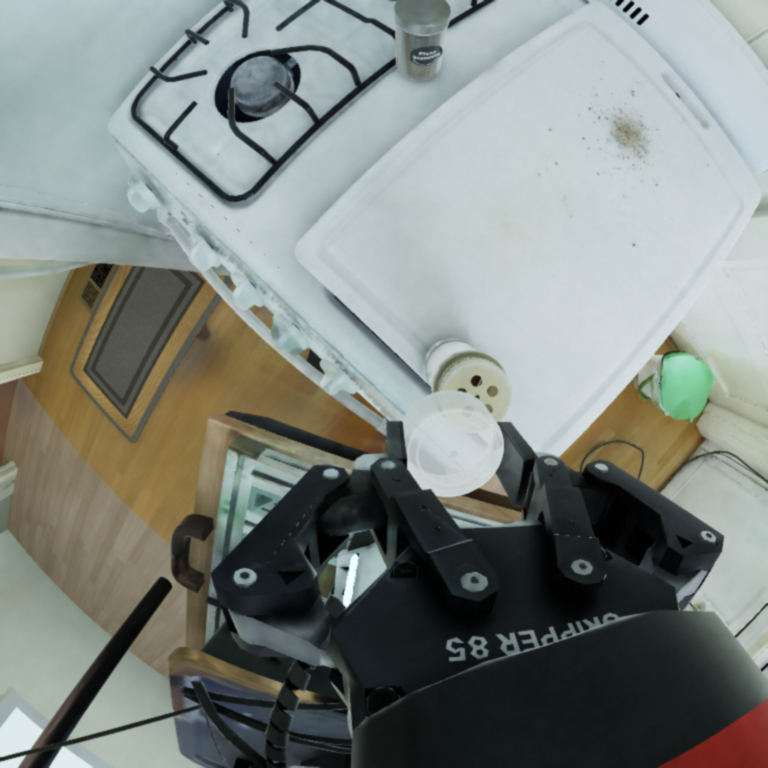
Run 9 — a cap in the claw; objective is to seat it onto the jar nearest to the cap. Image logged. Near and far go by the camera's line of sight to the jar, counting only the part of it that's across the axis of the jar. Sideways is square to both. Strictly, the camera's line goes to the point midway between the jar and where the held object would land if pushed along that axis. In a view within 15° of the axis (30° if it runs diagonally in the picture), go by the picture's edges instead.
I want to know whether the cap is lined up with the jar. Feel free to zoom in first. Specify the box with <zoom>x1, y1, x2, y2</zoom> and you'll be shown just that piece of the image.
<zoom>280, 290, 560, 570</zoom>
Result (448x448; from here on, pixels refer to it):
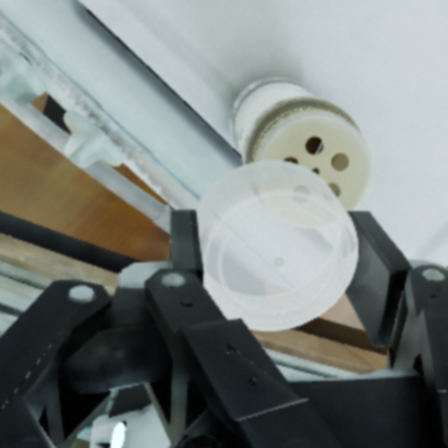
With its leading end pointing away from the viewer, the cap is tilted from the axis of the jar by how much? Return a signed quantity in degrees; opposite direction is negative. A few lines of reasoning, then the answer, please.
Leading end at [267, 233]
10 mm back along its center line: [273, 249]
If it were straight, that would be at [271, 245]
The difference has a component of 3.7 px away from the viewer
At about 3.42 px/mm, that's 3.7 / 3.42 = 1.1 mm
Its back end leans asin(1.1 / 10) = 6° that way, so its leading end points toward the viewer
Answer: -6
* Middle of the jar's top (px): [315, 172]
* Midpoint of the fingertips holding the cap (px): [267, 237]
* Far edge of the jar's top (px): [342, 221]
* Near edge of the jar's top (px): [287, 120]
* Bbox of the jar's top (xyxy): [257, 112, 372, 228]
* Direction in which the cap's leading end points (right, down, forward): [-0.01, -0.31, 0.95]
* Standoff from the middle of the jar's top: 28.1 mm
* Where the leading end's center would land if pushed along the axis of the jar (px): [256, 203]
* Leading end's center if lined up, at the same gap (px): [335, 197]
